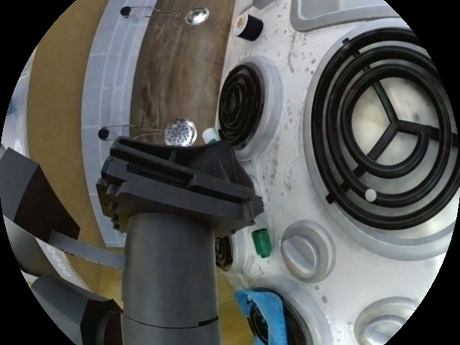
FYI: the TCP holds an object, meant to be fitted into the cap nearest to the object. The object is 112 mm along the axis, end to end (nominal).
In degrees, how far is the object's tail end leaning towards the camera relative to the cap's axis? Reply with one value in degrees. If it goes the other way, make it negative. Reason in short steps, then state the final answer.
If it were straight, the object would be seen about 82° from end-on
It's seen about 90° from end-on
Its tail end leans 90 - 82 = 8° farther from the camera, so its leading end points closer to the camera
Final answer: -8

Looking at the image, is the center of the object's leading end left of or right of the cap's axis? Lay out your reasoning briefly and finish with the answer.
Leading end at (254, 224), cap at (259, 230)
Gap along the axis ≈ 7.8 mm
Pushed straight in, it lands at (256, 232)
Its miss has a component of 3.5 px left
Scale that way ≈ 1.06 px/mm
Offset = 3.5 / 1.06 = 3.3 mm
Final answer: Left

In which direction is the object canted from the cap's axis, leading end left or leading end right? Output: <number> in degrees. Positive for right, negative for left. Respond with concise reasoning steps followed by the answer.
Leading end at (254, 224)
50 mm back along its center line: (231, 178)
If it were straight, that would be at (240, 173)
The difference has a component of 10.5 px left
At about 1.03 px/mm, that's 10.5 / 1.03 = 10.2 mm
Its tail end leans asin(10.2 / 50) = 12° that way, so its leading end points right
Final answer: +12

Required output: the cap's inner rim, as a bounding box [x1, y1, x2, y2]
[252, 228, 266, 232]

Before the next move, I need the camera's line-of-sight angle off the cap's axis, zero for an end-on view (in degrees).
79

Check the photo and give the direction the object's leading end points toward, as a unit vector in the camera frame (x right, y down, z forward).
[0.41, 0.84, -0.36]

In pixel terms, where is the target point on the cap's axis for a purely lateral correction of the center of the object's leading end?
(257, 223)
